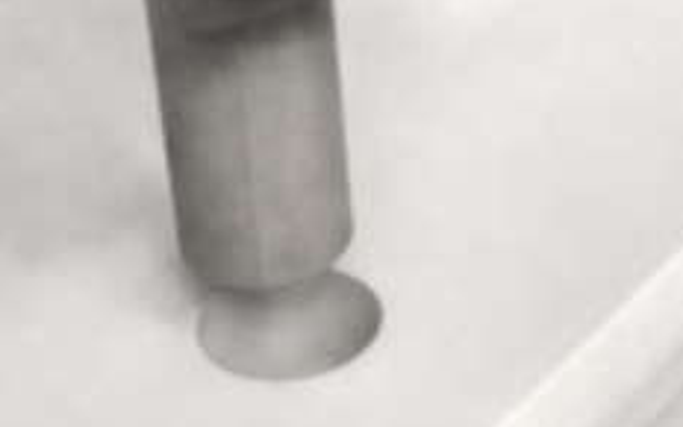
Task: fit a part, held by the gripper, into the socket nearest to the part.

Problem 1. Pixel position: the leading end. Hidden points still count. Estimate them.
(267, 239)
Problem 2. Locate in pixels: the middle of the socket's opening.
(289, 319)
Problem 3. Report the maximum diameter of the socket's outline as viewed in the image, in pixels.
185
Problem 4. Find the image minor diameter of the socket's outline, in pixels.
112
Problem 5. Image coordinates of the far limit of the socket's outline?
(283, 265)
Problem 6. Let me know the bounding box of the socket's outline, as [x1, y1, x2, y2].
[197, 265, 381, 379]
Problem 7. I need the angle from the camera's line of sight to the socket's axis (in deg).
53.8
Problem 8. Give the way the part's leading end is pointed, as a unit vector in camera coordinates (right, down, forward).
[0.06, 0.92, 0.39]
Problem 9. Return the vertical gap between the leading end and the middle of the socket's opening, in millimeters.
6.4
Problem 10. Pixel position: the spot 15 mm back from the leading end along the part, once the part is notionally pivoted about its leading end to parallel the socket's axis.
(252, 95)
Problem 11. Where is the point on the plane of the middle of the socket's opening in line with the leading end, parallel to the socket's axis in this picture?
(273, 297)
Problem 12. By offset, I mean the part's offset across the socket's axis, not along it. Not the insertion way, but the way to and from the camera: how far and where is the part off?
3.6 mm too far from the camera
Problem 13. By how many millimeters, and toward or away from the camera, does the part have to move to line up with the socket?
3.6 mm toward the camera.
